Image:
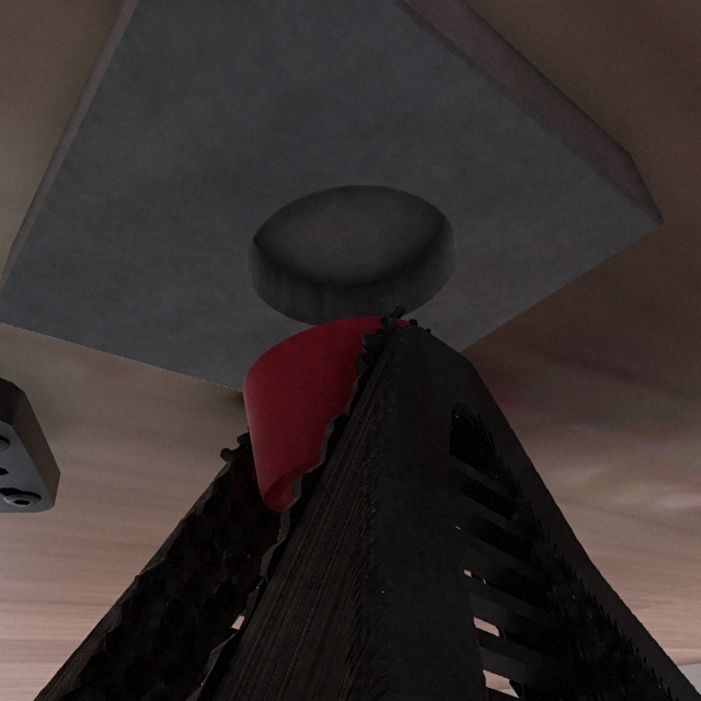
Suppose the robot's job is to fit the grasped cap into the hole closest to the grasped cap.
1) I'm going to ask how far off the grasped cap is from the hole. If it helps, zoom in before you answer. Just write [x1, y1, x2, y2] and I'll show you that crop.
[110, 120, 530, 540]
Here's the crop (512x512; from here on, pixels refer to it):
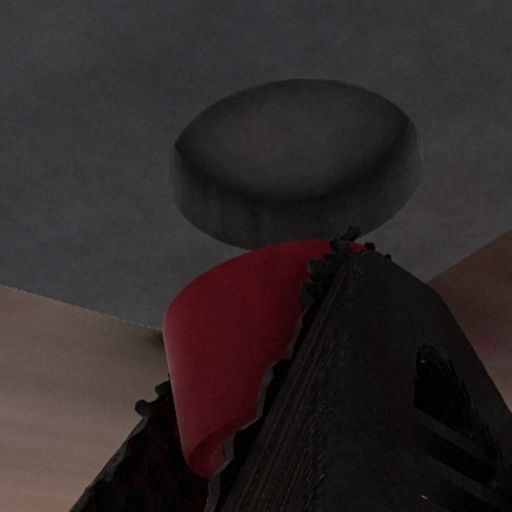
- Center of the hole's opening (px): [296, 178]
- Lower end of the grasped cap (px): [280, 306]
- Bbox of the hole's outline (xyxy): [166, 78, 424, 253]
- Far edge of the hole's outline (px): [301, 252]
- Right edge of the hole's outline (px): [423, 167]
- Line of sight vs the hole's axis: 49 degrees
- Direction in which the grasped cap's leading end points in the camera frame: [-0.24, -0.84, 0.48]
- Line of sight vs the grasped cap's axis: 63 degrees
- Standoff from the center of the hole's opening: 20.5 mm
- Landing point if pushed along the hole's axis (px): [271, 189]

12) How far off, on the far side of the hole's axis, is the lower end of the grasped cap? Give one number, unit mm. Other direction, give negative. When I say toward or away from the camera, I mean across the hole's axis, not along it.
1.8

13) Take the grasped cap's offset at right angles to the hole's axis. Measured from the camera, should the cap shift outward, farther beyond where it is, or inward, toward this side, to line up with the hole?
Inward

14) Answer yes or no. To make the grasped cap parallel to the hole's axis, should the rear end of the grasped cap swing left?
Yes

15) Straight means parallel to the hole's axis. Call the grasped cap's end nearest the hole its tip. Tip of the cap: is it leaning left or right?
Left.

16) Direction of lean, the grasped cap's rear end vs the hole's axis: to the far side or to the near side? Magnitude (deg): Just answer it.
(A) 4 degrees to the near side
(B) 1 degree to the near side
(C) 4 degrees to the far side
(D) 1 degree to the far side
C

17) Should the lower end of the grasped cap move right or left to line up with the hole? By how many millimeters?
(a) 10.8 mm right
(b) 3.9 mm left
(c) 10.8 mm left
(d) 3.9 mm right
d

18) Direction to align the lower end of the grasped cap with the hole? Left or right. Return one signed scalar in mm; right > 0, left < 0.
3.9
